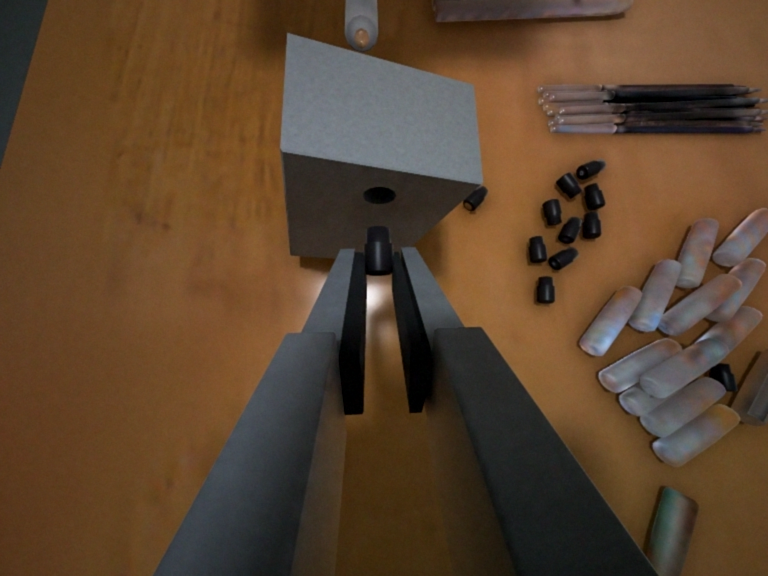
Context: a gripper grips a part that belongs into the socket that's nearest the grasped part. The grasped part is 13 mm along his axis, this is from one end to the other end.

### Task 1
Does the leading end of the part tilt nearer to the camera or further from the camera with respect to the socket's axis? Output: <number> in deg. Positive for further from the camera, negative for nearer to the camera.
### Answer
-6

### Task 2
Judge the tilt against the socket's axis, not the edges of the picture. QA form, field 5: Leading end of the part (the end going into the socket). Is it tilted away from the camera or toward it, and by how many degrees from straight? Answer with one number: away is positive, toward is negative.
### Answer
-6°
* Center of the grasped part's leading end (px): [378, 229]
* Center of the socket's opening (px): [379, 196]
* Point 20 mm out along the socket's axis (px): [380, 264]
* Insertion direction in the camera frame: [-0.02, -0.98, 0.20]
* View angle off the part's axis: 73°
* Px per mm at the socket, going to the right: 3.5
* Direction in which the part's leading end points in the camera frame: [-0.02, -1.00, 0.09]

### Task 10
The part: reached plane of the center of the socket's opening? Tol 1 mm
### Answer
No
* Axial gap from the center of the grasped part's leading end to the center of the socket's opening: 9.8 mm
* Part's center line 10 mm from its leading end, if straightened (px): [378, 264]
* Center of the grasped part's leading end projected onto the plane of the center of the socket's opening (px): [377, 196]
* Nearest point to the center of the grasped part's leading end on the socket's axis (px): [379, 228]
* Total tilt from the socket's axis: 6°
